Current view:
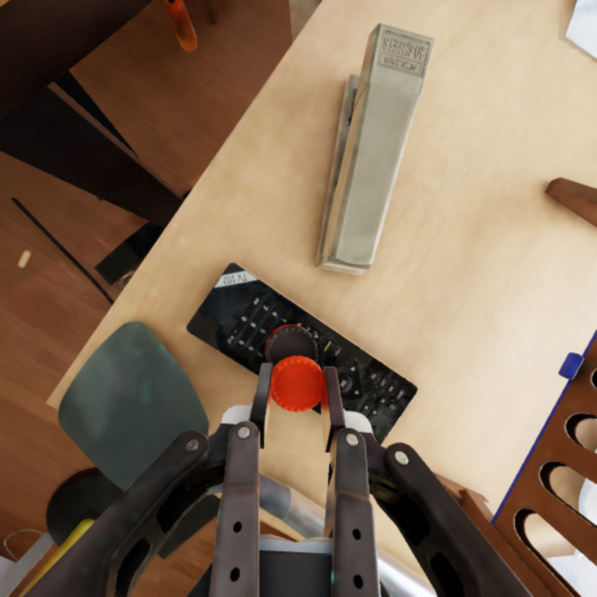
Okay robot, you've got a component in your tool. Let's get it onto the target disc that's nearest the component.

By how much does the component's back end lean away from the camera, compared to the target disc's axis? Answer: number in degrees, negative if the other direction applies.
3

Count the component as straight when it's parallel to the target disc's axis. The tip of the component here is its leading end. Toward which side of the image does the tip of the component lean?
Right

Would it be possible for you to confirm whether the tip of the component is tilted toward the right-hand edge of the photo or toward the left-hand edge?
It is tilted toward the right-hand edge.

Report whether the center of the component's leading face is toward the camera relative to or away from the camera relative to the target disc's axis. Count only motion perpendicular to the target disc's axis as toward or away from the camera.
away
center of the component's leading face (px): (297, 381)
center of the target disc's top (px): (292, 353)
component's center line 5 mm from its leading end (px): (297, 385)
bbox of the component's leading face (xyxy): [270, 355, 324, 406]
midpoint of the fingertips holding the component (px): (297, 376)
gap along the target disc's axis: 4.9 mm
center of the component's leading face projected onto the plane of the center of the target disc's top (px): (296, 377)
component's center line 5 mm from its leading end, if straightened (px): (297, 384)
